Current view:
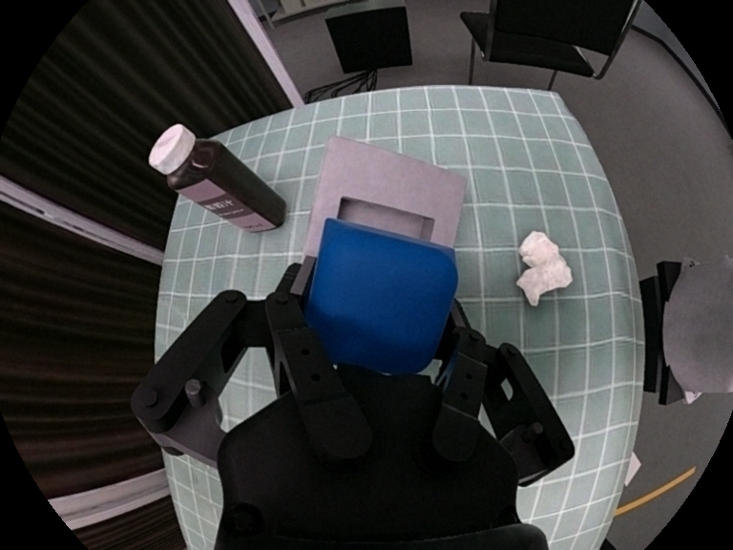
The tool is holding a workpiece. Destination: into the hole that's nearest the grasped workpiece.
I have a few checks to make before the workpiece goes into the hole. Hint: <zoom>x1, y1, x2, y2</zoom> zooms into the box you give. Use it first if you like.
<zoom>220, 120, 500, 400</zoom>
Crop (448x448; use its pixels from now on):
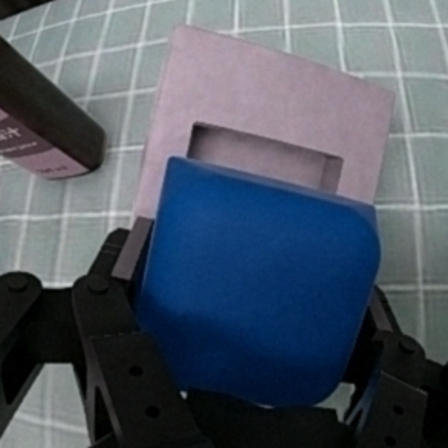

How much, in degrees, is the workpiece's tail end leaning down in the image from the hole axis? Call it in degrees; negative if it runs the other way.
-2

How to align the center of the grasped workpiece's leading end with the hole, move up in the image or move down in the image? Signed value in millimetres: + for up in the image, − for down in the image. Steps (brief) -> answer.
Leading end at [241, 258], hole at [256, 219]
Gap along the axis ≈ 18.7 mm
Pushed straight in, it lands at [228, 246]
Its miss has a component of 25.5 px down in the image
Scale that way ≈ 2.35 px/mm
Offset = 25.5 / 2.35 = 10.9 mm
So: 10.9

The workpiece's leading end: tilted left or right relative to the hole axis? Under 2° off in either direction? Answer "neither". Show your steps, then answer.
Leading end at [241, 258]
50 mm back along its center line: [257, 301]
If it were straight, that would be at [293, 304]
The difference has a component of 35.5 px left
At about 3.52 px/mm, that's 35.5 / 3.52 = 10.1 mm
Its tail end leans asin(10.1 / 50) = 12° that way, so its leading end points right
So: Right

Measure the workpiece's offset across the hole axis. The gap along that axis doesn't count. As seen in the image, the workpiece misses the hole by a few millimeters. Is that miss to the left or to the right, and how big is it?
To the left, 12.3 mm

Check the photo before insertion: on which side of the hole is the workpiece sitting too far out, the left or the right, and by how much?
The left, 12.3 mm
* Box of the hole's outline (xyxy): [161, 120, 344, 304]
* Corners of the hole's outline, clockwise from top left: [193, 120], [344, 158], [309, 304], [161, 287]
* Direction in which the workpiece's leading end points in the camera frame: [-0.07, -0.20, 0.98]
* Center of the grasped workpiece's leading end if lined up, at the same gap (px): [272, 227]
